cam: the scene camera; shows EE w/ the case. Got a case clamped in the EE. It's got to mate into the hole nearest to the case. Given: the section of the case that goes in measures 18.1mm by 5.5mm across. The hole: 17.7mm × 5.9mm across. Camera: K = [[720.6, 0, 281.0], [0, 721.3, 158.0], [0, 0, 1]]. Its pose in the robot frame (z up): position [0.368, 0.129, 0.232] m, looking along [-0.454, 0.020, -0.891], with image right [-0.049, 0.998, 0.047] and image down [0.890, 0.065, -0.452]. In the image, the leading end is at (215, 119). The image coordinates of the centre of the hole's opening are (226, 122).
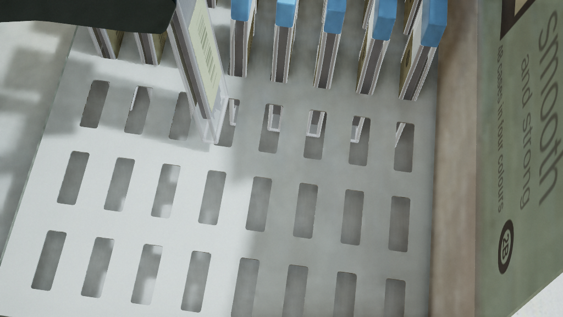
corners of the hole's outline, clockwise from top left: (222, 96), (240, 99), (231, 147), (212, 145)
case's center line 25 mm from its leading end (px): (202, 69)
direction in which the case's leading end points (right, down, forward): [0.08, 0.51, 0.86]
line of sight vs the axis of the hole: 29.8°
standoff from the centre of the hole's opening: 5.2 mm
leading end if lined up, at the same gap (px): (226, 113)
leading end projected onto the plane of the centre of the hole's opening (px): (216, 127)
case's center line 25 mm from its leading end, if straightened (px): (212, 74)
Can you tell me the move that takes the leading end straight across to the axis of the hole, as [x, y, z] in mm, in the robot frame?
[-2.4, 3.1, 0.0]
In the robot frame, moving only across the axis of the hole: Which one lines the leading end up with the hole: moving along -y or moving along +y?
+y
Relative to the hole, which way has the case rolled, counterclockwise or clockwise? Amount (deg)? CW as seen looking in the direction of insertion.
1.5° clockwise
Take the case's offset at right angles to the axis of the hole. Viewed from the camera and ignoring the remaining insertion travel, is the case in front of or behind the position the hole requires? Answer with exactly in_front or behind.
in_front
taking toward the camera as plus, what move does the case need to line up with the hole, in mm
-2.0 mm
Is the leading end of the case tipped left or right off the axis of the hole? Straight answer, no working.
right
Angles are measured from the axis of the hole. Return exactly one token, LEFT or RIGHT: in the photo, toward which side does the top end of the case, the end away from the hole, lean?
LEFT
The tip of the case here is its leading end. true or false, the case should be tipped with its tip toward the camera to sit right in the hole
false
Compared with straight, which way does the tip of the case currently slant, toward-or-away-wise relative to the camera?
Toward the camera
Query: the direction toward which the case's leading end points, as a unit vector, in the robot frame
[0.06, 0.13, -0.99]
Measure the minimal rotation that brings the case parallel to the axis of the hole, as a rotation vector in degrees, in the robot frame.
[-7, 4, 0]
